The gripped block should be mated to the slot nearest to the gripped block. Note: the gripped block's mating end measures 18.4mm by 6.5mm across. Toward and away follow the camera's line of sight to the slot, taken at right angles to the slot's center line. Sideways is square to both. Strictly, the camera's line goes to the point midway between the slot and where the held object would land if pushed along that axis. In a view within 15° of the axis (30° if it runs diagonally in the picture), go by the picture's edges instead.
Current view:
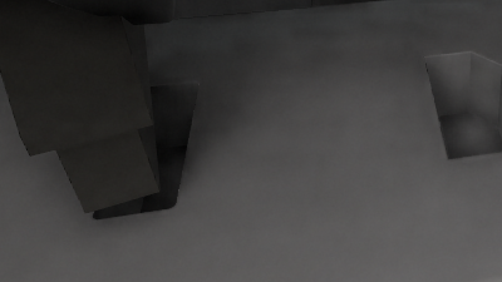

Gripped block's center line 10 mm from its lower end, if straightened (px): (91, 71)
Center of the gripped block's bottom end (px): (121, 141)
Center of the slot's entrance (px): (151, 141)

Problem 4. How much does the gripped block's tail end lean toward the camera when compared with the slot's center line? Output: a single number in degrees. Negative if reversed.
-2.6

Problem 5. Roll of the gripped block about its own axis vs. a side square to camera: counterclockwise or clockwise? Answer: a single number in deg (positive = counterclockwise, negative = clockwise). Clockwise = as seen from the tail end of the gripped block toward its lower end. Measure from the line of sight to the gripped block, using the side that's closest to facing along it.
-9.9

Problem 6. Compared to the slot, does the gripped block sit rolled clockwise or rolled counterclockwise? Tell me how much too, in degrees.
13.2 deg counterclockwise
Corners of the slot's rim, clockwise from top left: (132, 88), (199, 80), (175, 206), (90, 219)
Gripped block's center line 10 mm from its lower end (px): (93, 68)
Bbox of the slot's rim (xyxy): [90, 80, 199, 219]

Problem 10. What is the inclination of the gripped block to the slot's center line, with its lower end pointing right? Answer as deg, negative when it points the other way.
-1.2
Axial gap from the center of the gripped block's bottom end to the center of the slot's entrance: 1.8 mm

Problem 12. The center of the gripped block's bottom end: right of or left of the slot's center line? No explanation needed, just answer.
Left
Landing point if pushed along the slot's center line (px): (125, 153)
